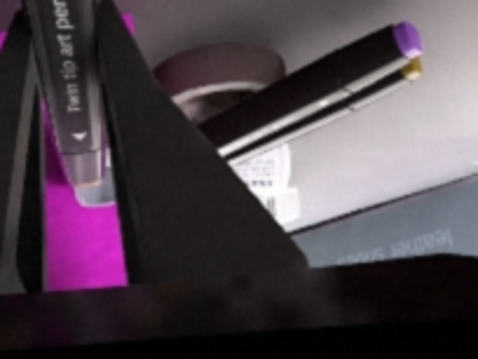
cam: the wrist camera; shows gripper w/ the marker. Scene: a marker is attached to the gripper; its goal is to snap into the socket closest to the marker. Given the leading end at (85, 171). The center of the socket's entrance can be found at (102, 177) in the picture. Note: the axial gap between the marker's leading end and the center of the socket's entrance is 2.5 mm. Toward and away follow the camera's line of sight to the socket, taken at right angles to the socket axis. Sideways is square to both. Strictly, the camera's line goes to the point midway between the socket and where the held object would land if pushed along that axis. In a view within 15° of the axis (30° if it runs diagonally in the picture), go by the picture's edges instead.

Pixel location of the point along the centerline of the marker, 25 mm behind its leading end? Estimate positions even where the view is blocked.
(80, 136)
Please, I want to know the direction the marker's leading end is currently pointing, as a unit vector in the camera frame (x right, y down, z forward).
[0.07, 0.34, 0.94]
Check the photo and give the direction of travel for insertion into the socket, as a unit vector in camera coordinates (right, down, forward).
[0.14, 0.24, 0.96]
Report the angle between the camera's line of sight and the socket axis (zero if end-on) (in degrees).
17
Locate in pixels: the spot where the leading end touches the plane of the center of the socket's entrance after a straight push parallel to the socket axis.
(86, 173)
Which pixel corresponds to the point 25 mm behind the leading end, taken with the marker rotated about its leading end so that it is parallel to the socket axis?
(73, 145)
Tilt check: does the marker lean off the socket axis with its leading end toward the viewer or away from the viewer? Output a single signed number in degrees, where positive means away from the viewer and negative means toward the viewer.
-4
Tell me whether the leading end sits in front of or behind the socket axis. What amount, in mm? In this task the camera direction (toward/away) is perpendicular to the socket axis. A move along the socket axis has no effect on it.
3.0 mm behind
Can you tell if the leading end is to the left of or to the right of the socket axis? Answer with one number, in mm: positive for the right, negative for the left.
-4.0
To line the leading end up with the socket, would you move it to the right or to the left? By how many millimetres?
4.0 mm right
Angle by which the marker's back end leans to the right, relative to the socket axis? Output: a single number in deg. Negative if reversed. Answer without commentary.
6
